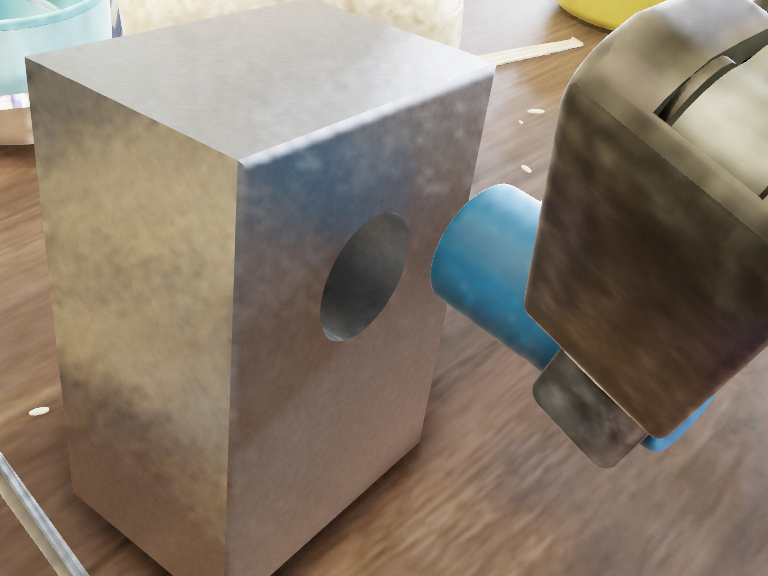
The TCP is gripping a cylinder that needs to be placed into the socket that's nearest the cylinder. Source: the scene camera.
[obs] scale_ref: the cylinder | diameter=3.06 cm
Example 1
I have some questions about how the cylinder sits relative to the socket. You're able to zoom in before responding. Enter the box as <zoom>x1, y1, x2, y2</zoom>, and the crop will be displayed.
<zoom>200, 120, 650, 570</zoom>
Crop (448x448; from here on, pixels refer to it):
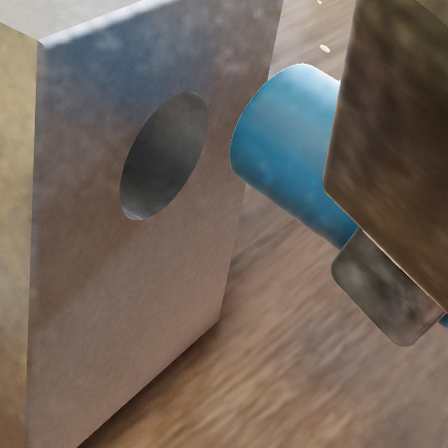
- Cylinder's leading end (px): (273, 121)
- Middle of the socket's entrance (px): (165, 157)
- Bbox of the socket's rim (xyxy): [119, 91, 207, 220]
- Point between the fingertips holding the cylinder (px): (420, 261)
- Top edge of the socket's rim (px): (197, 93)
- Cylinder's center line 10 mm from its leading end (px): (306, 143)
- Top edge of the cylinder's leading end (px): (310, 65)
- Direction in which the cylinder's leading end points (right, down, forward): [-0.68, -0.52, 0.52]
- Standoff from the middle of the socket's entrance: 15.1 mm
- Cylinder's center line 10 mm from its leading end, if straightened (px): (311, 138)
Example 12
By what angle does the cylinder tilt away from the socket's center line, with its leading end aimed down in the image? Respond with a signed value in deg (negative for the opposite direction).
-8.0
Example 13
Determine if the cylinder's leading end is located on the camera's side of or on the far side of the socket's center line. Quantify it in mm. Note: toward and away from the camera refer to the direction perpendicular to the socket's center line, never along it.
Far side, 11.5 mm
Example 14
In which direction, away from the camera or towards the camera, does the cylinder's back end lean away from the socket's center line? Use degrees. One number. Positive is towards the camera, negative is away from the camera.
5.5
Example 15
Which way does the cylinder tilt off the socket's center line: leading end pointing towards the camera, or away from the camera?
Away
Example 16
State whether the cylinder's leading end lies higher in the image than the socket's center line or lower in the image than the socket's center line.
Higher
